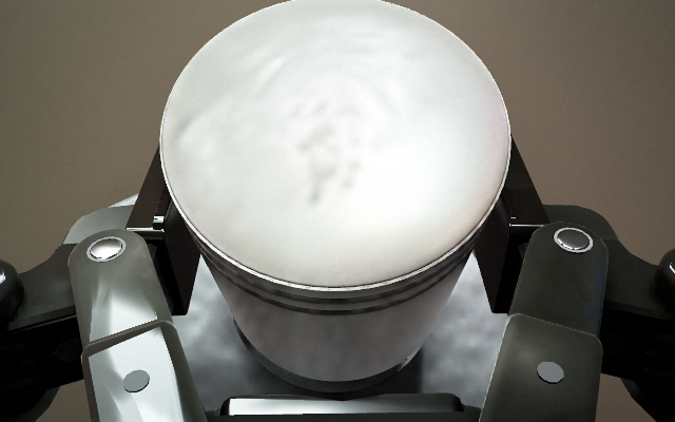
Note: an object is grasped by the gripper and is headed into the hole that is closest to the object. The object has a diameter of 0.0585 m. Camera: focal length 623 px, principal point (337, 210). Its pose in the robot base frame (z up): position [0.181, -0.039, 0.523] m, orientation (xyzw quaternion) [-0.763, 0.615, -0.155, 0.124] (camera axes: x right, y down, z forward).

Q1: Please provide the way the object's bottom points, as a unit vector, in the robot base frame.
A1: [-0.05, -0.10, -0.99]
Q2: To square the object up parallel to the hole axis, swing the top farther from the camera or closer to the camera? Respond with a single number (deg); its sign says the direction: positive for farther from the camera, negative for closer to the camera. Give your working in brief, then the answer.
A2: If it were straight, the object would be seen about 18° from end-on
It's seen about 21° from end-on
Its top leans 21 - 18 = 3° farther from the camera, so its bottom points closer to the camera
Final answer: -3
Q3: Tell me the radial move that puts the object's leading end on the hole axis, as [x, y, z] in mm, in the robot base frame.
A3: [-0.1, -0.3, 0.0]
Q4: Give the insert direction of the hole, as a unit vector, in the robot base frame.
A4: [0.00, 0.00, -1.00]
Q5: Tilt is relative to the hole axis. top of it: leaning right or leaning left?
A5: left
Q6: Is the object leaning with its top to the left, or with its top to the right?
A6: Top to the left
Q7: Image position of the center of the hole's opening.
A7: (333, 283)
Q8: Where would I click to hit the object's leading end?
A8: (336, 269)
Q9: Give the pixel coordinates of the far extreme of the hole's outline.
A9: (359, 191)
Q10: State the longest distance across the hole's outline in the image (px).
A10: 210 px
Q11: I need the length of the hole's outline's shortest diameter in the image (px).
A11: 203 px
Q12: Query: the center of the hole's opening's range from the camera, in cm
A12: 17.8 cm
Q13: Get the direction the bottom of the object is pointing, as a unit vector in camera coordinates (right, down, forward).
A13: [0.00, 0.44, 0.90]
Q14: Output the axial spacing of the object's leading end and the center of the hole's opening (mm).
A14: 13.4 mm
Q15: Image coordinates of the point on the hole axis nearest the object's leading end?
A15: (337, 269)
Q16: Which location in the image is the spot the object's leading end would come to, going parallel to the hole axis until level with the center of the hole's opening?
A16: (332, 282)
